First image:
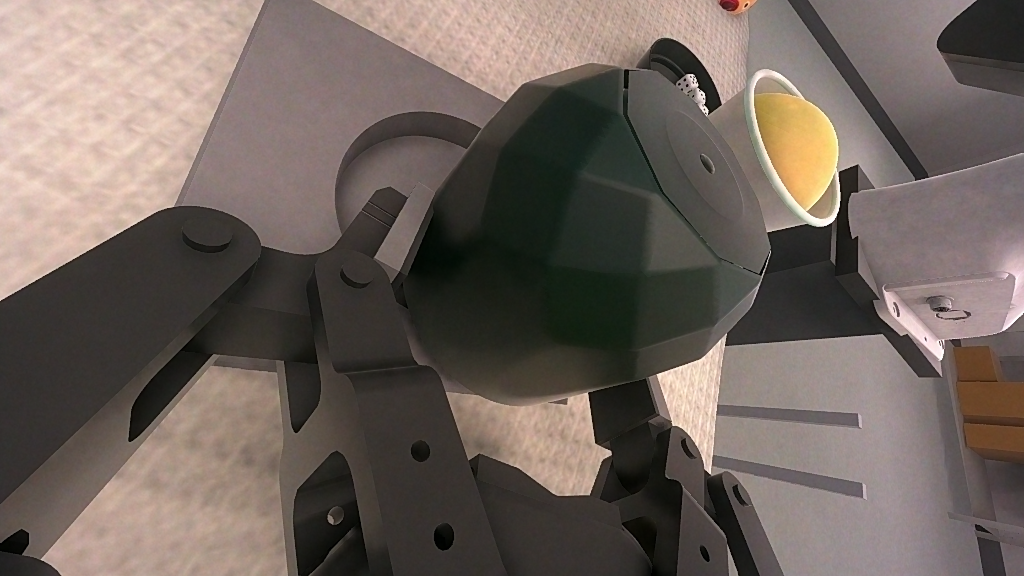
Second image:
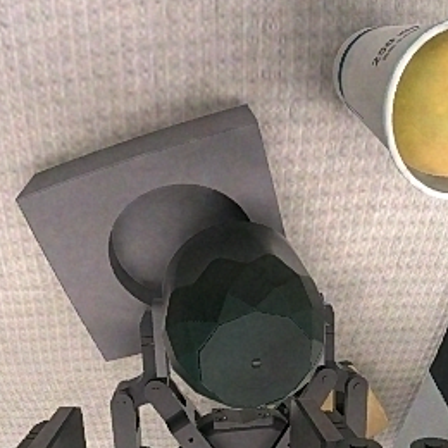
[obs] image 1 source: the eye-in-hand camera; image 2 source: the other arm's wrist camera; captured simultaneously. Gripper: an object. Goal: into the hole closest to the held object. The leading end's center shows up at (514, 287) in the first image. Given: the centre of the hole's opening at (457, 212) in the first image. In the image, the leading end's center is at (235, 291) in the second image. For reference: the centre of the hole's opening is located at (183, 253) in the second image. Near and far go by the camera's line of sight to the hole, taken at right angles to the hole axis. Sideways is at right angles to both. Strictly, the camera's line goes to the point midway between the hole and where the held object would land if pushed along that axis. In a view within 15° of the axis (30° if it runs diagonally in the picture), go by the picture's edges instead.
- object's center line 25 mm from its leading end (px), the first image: (564, 254)
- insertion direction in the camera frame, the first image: [-0.49, 0.21, 0.85]
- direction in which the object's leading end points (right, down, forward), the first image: [-0.55, 0.36, 0.75]
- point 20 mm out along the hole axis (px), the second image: (183, 275)
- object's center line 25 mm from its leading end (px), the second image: (242, 313)
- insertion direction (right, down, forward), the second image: [-0.05, -0.56, 0.83]
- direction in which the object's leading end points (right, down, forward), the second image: [-0.06, -0.40, 0.92]
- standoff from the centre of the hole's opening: 9.6 mm
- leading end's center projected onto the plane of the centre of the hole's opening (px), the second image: (234, 280)
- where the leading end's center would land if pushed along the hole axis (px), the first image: (501, 292)
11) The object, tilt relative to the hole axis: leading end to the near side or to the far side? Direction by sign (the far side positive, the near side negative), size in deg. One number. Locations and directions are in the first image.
-10
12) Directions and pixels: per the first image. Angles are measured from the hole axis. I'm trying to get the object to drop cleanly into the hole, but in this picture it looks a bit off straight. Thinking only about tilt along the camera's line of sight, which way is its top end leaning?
Away from the camera
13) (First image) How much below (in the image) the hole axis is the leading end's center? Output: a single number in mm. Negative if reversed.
32.0
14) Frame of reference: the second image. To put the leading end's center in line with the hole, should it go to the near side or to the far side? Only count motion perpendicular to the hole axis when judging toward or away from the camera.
near side
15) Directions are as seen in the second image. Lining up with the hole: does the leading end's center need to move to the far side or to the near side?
near side
